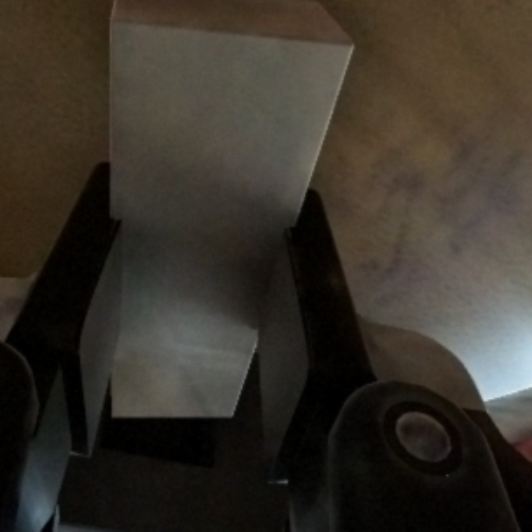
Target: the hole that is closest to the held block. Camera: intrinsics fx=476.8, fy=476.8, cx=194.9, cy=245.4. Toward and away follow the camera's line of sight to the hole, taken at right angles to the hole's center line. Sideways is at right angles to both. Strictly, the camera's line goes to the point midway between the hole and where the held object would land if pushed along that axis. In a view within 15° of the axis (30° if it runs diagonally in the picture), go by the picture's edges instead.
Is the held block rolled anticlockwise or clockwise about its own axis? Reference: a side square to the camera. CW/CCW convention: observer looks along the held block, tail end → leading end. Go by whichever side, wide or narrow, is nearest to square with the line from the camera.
Anticlockwise
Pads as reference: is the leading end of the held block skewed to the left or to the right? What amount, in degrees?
0.8° left
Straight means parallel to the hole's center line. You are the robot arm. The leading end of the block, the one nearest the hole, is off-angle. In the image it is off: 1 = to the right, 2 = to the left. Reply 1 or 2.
1
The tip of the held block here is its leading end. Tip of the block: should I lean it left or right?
Left.
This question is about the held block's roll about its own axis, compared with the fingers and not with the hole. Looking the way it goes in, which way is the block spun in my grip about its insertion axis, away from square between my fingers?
Counterclockwise
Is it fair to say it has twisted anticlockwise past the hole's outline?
Yes
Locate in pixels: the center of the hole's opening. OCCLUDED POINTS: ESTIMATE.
(162,421)
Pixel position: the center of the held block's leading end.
(172,386)
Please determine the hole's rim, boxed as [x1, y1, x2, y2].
[99, 377, 216, 468]
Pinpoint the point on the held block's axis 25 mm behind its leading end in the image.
(183,308)
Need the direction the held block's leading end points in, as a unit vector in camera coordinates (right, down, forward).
[-0.11, 0.74, 0.66]
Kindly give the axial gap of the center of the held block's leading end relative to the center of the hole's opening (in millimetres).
17.7
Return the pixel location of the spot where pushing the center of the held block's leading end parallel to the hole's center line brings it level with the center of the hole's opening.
(152,419)
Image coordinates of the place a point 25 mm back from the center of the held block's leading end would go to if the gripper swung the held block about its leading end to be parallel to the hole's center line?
(210,322)
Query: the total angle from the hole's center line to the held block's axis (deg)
12.0
